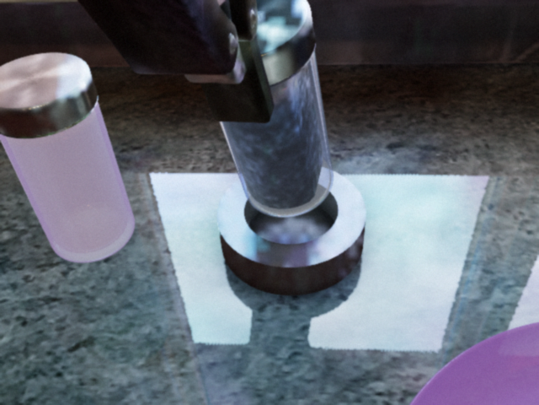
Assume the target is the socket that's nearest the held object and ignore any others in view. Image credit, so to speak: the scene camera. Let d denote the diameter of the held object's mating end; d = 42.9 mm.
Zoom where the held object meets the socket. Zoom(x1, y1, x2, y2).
zoom(150, 40, 390, 280)
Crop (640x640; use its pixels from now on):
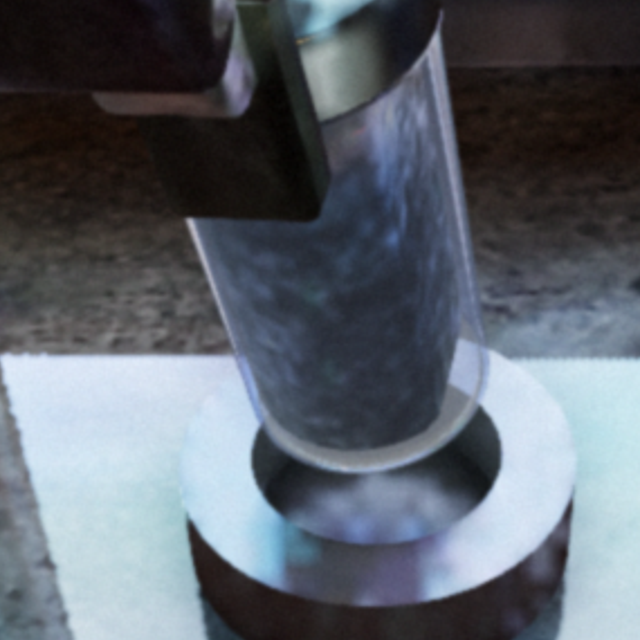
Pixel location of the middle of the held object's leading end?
(371, 384)
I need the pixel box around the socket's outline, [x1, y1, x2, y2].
[251, 368, 502, 543]
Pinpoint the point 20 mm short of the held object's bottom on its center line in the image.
(352, 309)
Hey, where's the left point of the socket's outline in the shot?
(250, 455)
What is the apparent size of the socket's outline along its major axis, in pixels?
251 px
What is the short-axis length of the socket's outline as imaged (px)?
174 px
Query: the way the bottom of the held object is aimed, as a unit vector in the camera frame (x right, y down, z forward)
[0.19, 0.60, 0.78]
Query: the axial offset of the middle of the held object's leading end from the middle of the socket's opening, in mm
7.8 mm
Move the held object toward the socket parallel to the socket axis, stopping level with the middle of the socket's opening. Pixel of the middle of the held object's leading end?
(372, 416)
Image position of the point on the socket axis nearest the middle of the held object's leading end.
(374, 419)
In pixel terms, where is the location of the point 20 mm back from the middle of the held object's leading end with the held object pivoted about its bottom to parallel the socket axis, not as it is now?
(367, 296)
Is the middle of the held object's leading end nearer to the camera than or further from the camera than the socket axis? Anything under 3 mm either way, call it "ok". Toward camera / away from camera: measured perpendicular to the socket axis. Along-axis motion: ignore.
further
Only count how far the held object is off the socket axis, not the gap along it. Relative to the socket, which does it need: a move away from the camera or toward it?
toward
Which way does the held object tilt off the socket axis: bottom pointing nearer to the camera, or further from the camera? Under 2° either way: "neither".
further
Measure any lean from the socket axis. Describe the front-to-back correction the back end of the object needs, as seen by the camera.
Leaning away from the camera
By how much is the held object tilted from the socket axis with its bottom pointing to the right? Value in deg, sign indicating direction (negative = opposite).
+8
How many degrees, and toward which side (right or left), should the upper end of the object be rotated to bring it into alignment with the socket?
8° to the right
